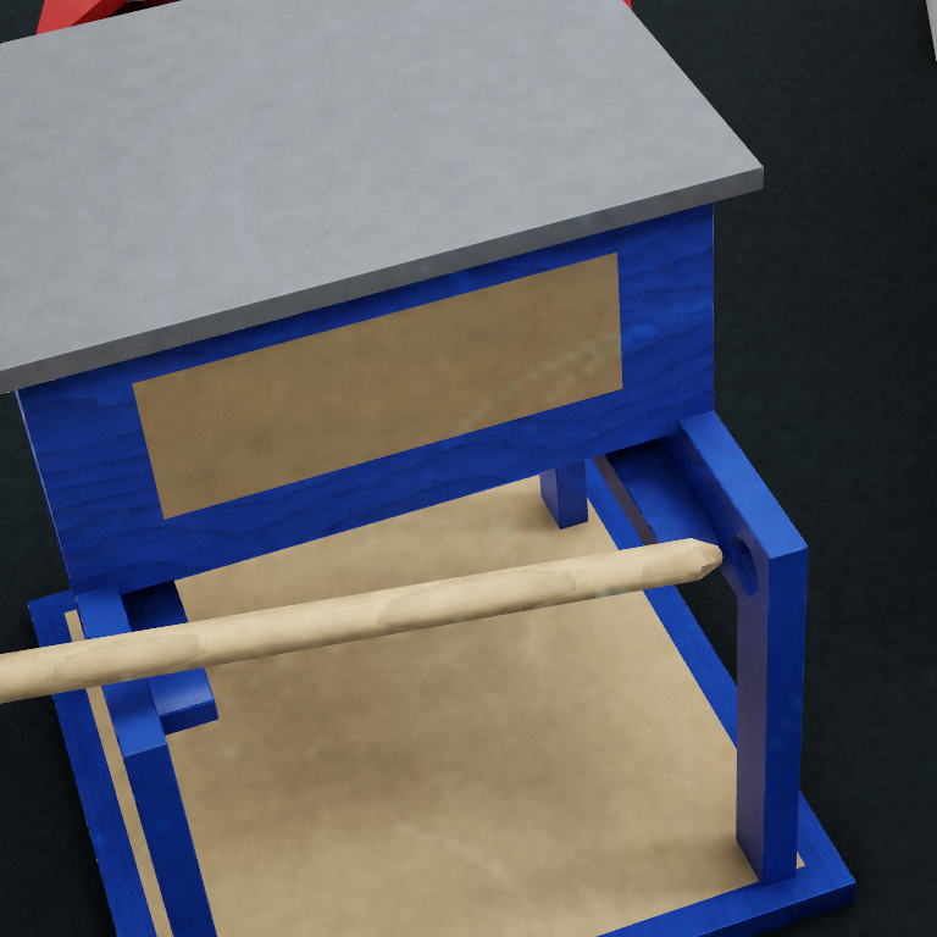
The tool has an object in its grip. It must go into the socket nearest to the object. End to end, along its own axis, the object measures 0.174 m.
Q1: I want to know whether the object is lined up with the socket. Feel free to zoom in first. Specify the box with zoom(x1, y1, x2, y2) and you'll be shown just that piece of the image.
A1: zoom(590, 410, 820, 640)
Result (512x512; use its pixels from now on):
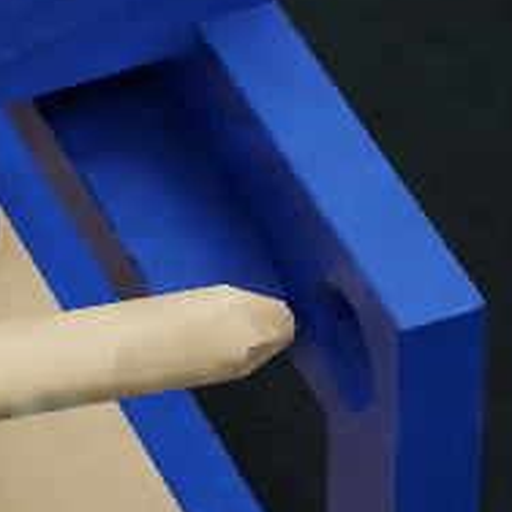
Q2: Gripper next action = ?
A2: Swing the object's back end 7 degrees down in the image and 11 degrees farther from the camera, pivoting on its leading end. Shift the object 3.2 mm down in the image and 3.5 mm closer to the camera. Then guide it straight in.
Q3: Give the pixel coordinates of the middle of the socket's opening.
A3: (344, 344)
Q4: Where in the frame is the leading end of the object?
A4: (287, 322)
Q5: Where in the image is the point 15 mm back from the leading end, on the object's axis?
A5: (129, 349)
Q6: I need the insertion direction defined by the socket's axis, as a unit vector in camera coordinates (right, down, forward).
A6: [0.94, -0.28, 0.19]
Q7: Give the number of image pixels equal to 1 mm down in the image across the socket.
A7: 11.8
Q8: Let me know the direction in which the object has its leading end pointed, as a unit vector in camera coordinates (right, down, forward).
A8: [0.93, -0.14, 0.35]
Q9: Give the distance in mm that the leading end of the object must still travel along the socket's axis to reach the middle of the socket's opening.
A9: 3.2 mm
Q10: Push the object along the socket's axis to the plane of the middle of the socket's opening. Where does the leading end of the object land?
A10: (321, 311)
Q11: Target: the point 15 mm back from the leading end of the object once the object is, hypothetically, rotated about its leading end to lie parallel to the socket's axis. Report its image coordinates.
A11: (123, 373)
